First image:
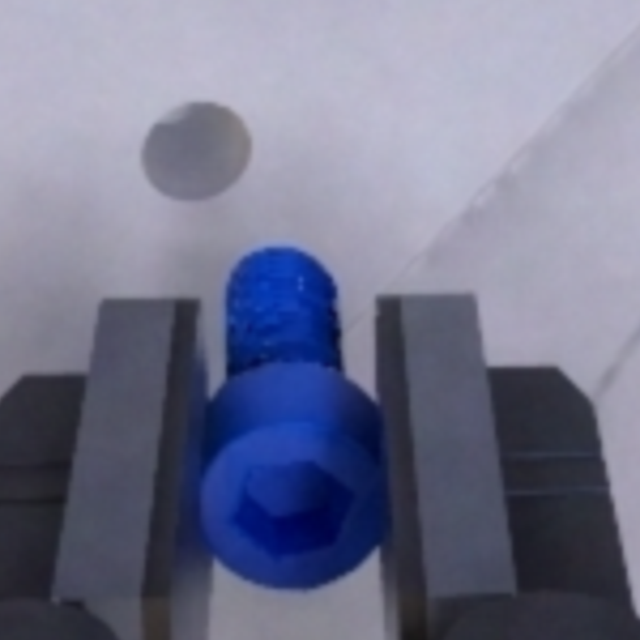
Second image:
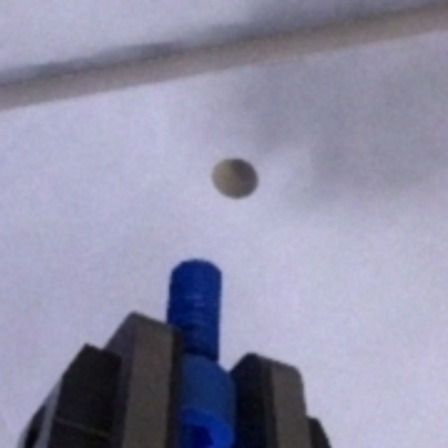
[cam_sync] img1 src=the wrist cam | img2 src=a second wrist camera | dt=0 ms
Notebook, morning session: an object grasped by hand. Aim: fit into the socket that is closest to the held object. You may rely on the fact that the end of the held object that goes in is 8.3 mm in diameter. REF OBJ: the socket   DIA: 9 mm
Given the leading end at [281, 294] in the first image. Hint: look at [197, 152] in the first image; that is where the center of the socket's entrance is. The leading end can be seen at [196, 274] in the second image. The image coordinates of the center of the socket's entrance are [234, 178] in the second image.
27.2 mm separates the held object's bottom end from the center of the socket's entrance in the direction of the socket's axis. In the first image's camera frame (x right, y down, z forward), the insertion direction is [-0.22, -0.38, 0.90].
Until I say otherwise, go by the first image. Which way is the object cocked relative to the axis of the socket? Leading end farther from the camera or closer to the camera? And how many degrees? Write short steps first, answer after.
Leading end at [281, 294]
20 mm back along its center line: [290, 439]
If it were straight, that would be at [344, 445]
The difference has a component of 23.8 px closer to the camera
At about 12.13 px/mm, that's 23.8 / 12.13 = 2.0 mm
Its back end leans asin(2.0 / 20) = 6° that way, so its leading end points farther from the camera
=> farther, 6 degrees
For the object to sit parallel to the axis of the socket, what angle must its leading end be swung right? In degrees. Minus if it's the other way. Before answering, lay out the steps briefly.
Leading end at [281, 294]
20 mm back along its center line: [290, 439]
If it were straight, that would be at [344, 445]
The difference has a component of 47.1 px left
At about 14.81 px/mm, that's 47.1 / 14.81 = 3.2 mm
Its back end leans asin(3.2 / 20) = 9° that way, so its leading end points right
=> -9
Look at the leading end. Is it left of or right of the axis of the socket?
right
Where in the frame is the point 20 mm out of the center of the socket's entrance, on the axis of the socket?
[246, 276]
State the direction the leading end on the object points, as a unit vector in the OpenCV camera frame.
[-0.04, -0.35, 0.94]
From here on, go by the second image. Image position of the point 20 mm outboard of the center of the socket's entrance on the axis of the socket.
[217, 241]
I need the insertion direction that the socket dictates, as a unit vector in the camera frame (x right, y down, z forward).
[0.15, -0.40, 0.91]
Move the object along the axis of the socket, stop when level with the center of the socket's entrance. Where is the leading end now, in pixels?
[223, 184]
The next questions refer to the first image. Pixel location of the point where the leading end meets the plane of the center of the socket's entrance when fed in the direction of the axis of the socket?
[209, 124]
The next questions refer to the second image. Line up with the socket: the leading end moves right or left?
right
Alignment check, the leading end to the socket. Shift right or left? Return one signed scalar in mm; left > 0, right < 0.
-1.8
